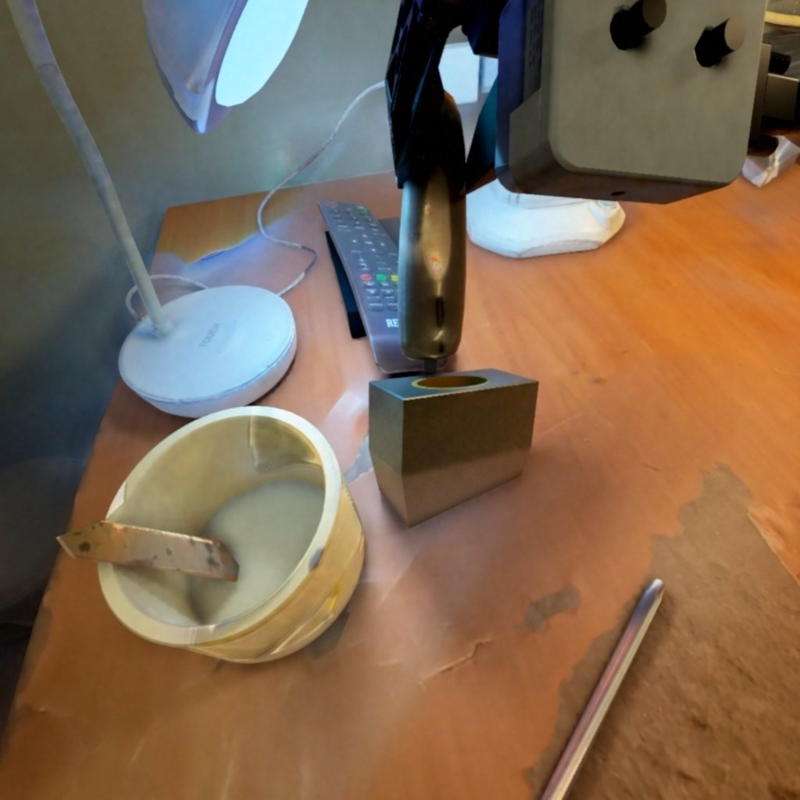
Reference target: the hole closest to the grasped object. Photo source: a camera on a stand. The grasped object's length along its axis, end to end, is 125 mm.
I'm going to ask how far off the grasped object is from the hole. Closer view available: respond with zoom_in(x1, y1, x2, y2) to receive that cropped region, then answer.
zoom_in(280, 130, 630, 480)
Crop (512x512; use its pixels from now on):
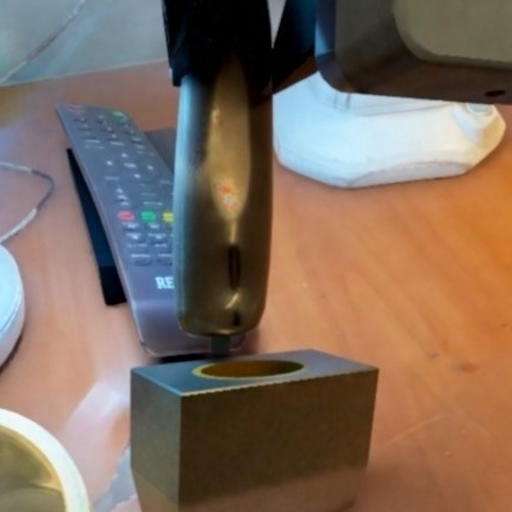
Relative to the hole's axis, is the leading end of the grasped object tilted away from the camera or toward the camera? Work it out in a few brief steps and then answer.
If it were straight, the grasped object would be seen about 78° from end-on
It's seen about 76° from end-on
Its back end leans 78 - 76 = 2° toward the camera, so its leading end points away from the camera
Answer: Away
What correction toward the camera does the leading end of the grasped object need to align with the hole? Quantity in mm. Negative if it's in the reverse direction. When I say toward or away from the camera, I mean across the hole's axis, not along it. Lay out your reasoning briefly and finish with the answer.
Leading end at (220, 352), hole at (253, 368)
Gap along the axis ≈ 1.8 mm
Pushed straight in, it lands at (219, 357)
Its miss has a component of 9.8 px away from the camera
Scale that way ≈ 0.66 px/mm
Offset = 9.8 / 0.66 = 14.8 mm
Answer: 14.8
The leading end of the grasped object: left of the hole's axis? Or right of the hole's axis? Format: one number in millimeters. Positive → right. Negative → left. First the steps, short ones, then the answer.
Leading end at (220, 352), hole at (253, 368)
Gap along the axis ≈ 1.8 mm
Pushed straight in, it lands at (219, 357)
Its miss has a component of 33.9 px left
Scale that way ≈ 2.91 px/mm
Offset = 33.9 / 2.91 = 11.6 mm
Answer: -11.6
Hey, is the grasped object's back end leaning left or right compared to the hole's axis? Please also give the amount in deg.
Left, 1°
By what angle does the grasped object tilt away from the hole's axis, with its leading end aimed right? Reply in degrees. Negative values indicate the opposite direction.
1
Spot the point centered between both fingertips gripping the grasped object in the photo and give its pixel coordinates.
(223, 85)
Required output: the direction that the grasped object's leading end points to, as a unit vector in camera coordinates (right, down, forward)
[-0.01, 0.95, 0.31]
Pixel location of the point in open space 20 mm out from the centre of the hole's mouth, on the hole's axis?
(257, 308)
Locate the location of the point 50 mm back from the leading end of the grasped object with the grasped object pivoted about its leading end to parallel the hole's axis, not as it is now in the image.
(226, 205)
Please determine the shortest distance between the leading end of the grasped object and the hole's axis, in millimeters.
18.9 mm
